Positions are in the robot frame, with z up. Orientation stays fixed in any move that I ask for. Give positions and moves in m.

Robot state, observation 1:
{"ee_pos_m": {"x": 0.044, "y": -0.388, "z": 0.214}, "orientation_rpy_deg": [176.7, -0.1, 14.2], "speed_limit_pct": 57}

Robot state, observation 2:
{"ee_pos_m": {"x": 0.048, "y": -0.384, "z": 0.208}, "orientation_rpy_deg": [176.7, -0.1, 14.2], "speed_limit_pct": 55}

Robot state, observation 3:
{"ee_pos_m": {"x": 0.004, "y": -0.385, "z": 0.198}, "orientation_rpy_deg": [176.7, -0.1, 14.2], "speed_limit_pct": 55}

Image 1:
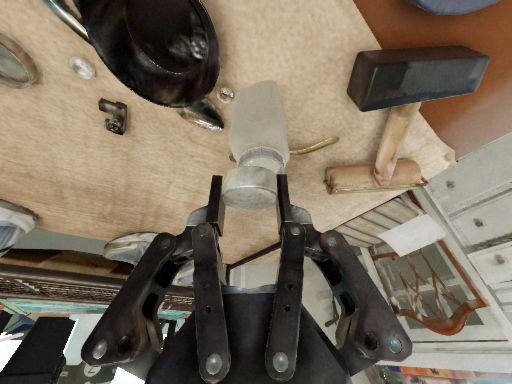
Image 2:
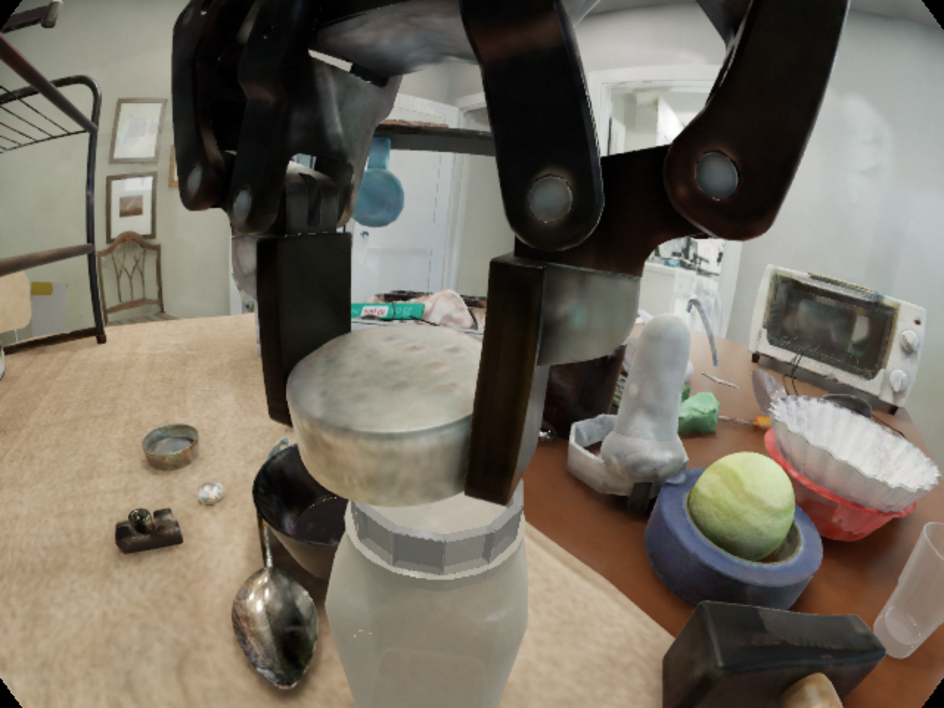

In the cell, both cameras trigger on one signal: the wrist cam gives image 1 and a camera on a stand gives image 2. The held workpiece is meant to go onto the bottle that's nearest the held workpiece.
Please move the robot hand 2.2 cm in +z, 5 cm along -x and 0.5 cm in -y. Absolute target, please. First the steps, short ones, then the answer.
Now at {"x": 0.004, "y": -0.385, "z": 0.198}
Move by {"x": -0.050, "y": -0.005, "z": 0.022}
x: 0.004 - 0.050 = -0.046
y: -0.385 - 0.005 = -0.390
z: 0.198 + 0.022 = 0.220
Final answer: {"x": -0.046, "y": -0.390, "z": 0.220}
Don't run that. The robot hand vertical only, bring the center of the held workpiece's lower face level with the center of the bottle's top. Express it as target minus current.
{"x": 0.000, "y": 0.000, "z": -0.008}
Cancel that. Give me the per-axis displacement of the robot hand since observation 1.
{"x": -0.040, "y": 0.003, "z": -0.016}
